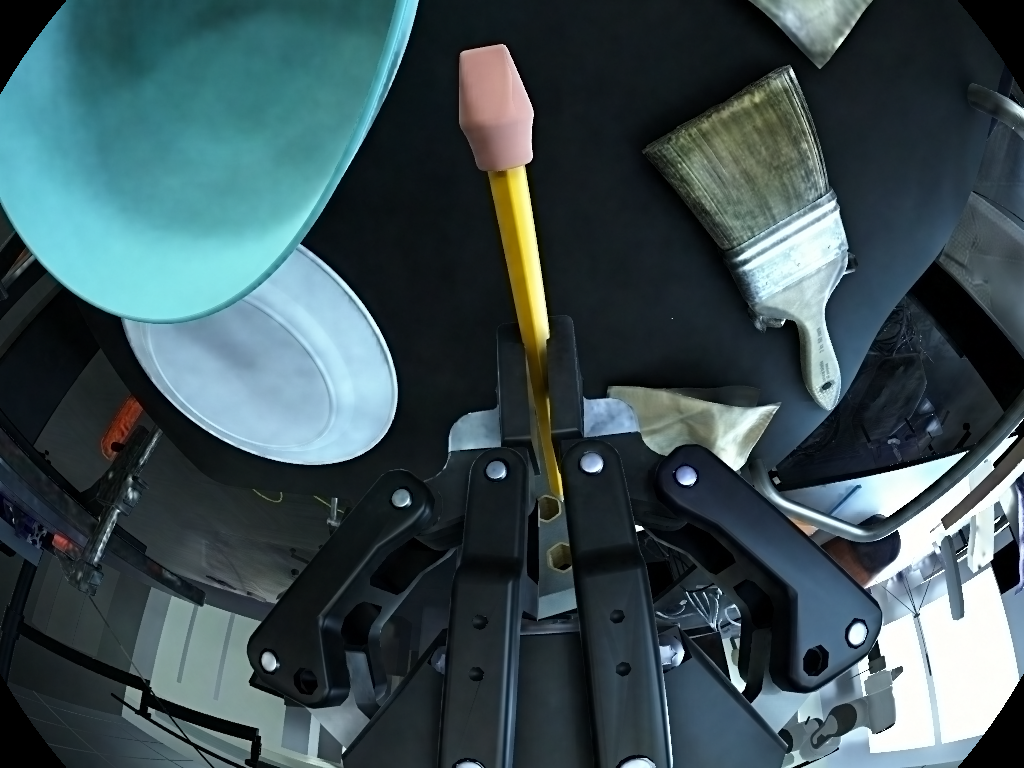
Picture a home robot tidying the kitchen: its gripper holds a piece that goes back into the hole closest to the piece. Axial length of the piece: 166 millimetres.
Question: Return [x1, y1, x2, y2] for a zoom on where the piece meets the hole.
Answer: [500, 450, 600, 550]
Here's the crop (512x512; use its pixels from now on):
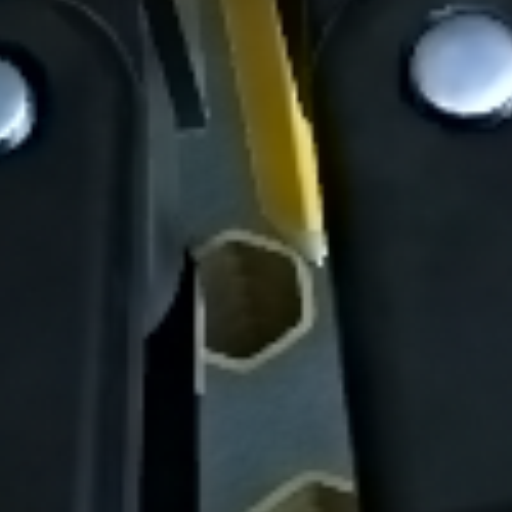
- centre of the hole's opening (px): [237, 299]
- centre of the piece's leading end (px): [313, 264]
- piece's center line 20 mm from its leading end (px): [298, 158]
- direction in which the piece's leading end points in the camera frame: [0.16, 0.66, 0.73]
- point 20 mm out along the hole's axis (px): [210, 193]
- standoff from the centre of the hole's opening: 8.9 mm
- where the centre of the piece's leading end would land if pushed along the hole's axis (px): [321, 308]
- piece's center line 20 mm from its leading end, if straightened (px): [291, 149]
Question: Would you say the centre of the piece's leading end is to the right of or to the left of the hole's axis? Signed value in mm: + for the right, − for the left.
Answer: 7.3
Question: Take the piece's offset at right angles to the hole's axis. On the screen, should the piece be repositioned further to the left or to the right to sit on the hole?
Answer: It should be repositioned further to the left.
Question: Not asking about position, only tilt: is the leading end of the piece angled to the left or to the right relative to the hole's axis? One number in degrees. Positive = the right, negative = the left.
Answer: -1
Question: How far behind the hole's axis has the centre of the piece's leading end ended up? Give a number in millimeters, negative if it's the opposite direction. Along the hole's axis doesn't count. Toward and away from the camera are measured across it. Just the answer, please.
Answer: -2.9
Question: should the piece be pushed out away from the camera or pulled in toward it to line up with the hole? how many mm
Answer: pushed out away from the camera, 2.9 mm
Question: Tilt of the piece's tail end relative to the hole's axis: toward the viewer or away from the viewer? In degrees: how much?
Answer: 3 degrees toward
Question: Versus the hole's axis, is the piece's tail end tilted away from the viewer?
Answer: no
